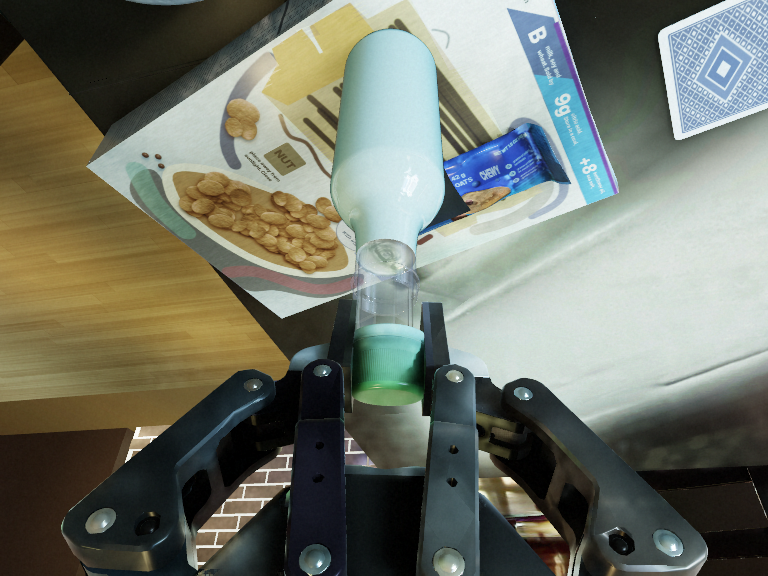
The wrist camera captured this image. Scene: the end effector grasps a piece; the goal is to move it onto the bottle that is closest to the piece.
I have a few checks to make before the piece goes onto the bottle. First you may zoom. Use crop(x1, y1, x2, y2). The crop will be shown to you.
crop(300, 290, 430, 420)
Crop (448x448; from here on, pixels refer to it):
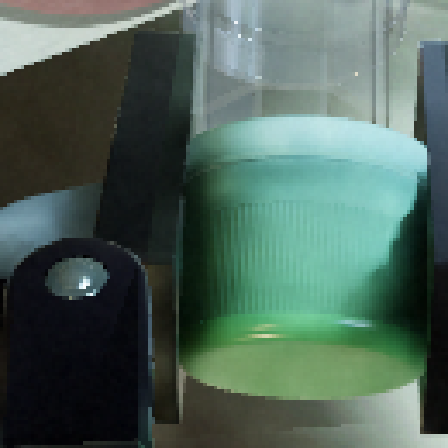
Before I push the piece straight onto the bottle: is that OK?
No. Tilt the piece's tail end 10 deg closer to the camera, pivoting on its leading end. Move the piece 1.8 mm left. Then guide it straight on.
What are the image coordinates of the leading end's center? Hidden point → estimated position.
(307, 163)
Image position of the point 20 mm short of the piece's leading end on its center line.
(300, 365)
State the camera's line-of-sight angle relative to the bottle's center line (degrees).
58 deg
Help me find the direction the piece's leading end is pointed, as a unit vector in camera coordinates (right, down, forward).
[0.03, -0.89, 0.45]
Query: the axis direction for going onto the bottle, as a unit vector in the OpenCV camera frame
[0.03, -0.80, 0.59]
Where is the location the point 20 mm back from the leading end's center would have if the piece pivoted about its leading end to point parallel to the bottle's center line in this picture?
(302, 352)
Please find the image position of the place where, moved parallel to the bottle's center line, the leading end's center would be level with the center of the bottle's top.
(307, 141)
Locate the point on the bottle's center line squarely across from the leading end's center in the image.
(289, 159)
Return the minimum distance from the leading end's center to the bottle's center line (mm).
1.9 mm
